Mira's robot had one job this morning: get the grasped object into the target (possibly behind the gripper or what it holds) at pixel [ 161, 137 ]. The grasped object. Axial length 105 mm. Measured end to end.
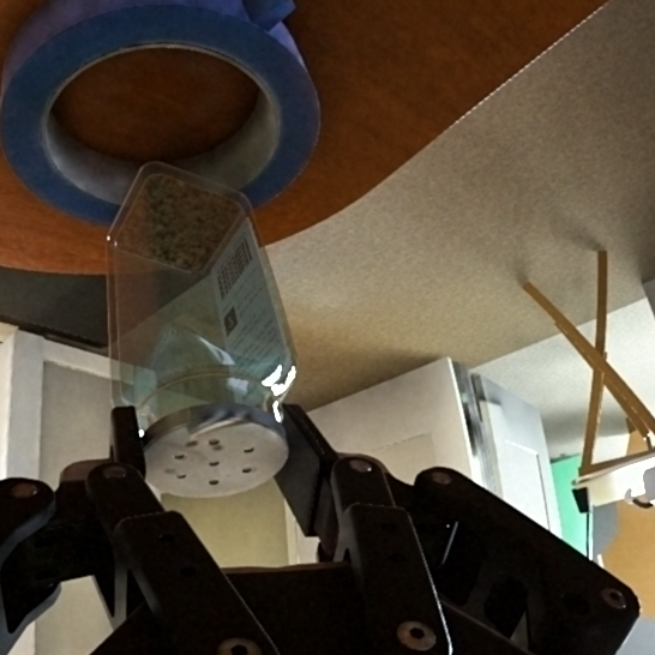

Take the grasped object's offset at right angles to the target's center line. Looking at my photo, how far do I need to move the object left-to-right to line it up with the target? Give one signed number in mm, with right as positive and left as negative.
-1.9 mm
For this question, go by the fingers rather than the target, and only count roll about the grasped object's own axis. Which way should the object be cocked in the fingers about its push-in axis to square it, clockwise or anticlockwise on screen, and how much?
anticlockwise, 21°
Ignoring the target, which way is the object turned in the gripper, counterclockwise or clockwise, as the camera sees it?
It's turned clockwise in the gripper.
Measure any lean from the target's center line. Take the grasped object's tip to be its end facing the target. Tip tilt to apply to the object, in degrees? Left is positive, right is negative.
-2°
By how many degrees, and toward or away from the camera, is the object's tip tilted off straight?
14 degrees, away from the camera.
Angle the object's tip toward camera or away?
toward
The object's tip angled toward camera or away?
away
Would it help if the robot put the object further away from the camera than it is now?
No
